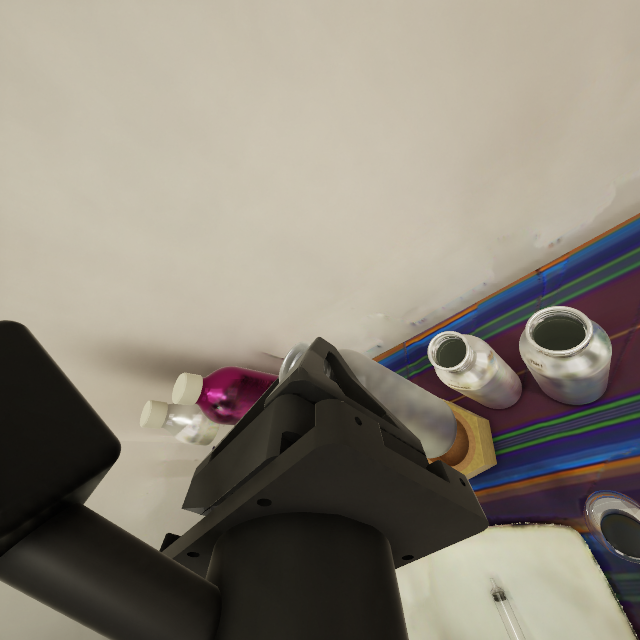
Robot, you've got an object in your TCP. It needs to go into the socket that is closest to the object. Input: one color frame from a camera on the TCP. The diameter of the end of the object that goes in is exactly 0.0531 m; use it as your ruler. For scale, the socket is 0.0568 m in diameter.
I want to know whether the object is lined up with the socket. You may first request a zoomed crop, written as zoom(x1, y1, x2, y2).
zoom(350, 340, 570, 560)
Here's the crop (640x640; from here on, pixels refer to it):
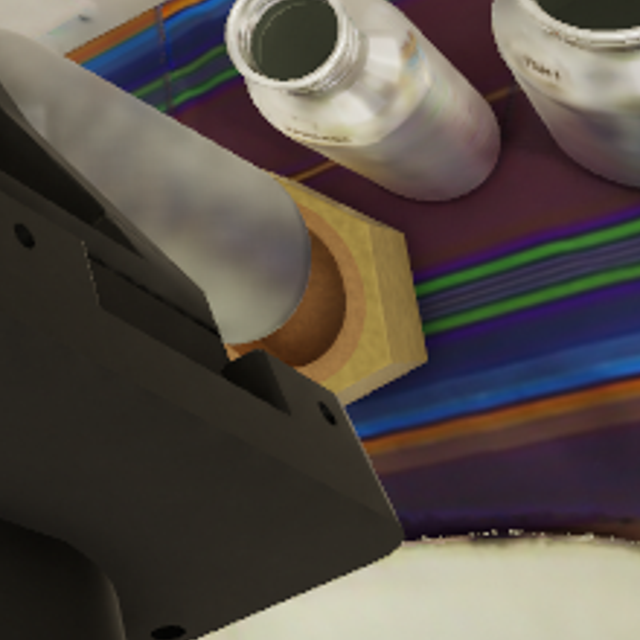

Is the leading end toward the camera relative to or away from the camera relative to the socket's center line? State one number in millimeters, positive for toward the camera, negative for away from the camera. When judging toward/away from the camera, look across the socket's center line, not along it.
22.6

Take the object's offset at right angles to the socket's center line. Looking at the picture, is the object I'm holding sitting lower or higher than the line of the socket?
higher

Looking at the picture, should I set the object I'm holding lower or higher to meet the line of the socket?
lower

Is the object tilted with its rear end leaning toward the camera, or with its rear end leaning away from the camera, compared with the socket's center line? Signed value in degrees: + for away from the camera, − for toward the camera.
5

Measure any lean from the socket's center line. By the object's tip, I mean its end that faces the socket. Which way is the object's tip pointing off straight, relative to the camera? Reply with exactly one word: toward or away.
toward

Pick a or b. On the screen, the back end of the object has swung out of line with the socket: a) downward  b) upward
b

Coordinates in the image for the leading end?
(225, 249)

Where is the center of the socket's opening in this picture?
(267, 286)

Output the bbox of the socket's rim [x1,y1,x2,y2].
[197, 210, 345, 368]

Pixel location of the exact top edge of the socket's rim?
(265, 210)

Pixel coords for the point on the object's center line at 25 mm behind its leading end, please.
(180, 229)

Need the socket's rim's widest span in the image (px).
167 px

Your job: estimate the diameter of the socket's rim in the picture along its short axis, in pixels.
139 px

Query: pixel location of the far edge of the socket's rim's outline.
(197, 276)

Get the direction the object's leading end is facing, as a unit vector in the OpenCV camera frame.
[0.74, 0.43, 0.52]

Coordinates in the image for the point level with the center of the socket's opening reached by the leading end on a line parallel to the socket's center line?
(327, 266)

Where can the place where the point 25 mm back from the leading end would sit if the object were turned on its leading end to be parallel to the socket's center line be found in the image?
(187, 242)
